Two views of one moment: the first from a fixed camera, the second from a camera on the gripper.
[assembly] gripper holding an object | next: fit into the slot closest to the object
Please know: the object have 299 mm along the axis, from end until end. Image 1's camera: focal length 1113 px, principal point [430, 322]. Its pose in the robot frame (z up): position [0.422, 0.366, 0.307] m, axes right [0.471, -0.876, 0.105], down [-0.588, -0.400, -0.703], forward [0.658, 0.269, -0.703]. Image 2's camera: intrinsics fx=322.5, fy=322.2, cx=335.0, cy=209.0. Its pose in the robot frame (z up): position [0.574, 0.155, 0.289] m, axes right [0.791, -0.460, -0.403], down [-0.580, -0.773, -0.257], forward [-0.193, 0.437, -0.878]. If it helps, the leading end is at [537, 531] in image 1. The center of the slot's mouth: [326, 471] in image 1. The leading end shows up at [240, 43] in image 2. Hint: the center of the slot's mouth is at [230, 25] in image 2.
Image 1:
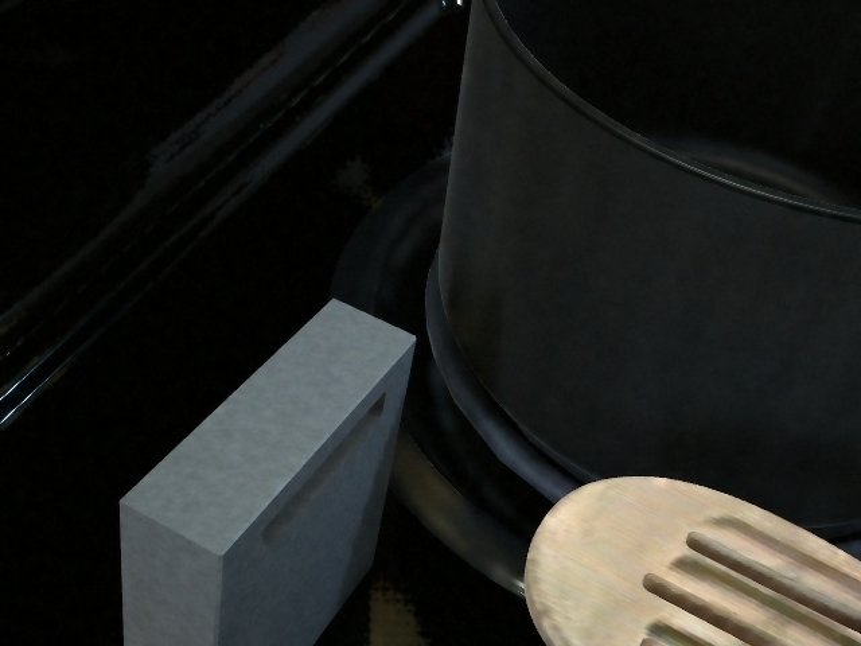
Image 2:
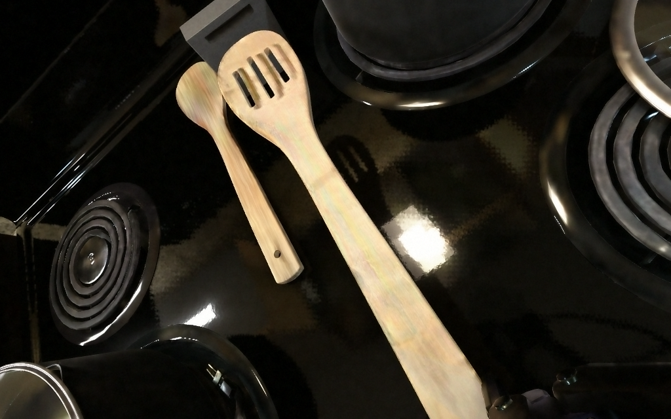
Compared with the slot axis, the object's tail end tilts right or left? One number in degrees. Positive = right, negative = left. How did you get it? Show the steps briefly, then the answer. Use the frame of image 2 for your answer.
Leading end at [240, 43]
50 mm back along its center line: [264, 82]
If it were straight, that would be at [265, 83]
The difference has a component of 0.3 px left
At about 1.48 px/mm, that's 0.3 / 1.48 = 0.2 mm
Its tail end leans asin(0.2 / 50) = 0° that way
=> 0
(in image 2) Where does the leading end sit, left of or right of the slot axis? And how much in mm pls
left, 0.2 mm
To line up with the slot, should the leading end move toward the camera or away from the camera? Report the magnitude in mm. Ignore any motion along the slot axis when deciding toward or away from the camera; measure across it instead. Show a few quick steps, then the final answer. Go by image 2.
Image 2: leading end at [240, 43], slot at [230, 25]
Image 1: leading end at [537, 531], slot at [326, 471]
Let g be the gap along the axis, d the offset away from image 2's camera, and s the offset to the right in image 2
s ≈ -0.2 mm
In image 2 it looks 12.8 mm out along the axis: 0.51 g + 0.86 d = 12.8
In image 1 it looks 39.7 mm out along the axis: 0.96 g + 0.21 d + 0.21 s = 39.7
Solving: g = 43.8 mm, d = -11.1 mm
=> away, 11.1 mm
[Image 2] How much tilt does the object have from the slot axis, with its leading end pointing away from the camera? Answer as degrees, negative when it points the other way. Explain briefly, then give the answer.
Leading end at [240, 43]
50 mm back along its center line: [264, 82]
If it were straight, that would be at [265, 83]
The difference has a component of 0.6 px toward the camera
At about 1.24 px/mm, that's 0.6 / 1.24 = 0.5 mm
Its tail end leans asin(0.5 / 50) = 1° that way, so its leading end points away from the camera
=> 1
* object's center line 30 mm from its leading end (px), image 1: [690, 606]
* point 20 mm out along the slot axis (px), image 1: [413, 515]
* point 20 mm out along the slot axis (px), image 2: [238, 38]
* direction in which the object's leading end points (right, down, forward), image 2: [-0.45, -0.77, 0.45]
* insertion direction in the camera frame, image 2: [-0.46, -0.77, 0.44]
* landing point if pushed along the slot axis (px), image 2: [222, 13]
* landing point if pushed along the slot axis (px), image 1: [334, 429]
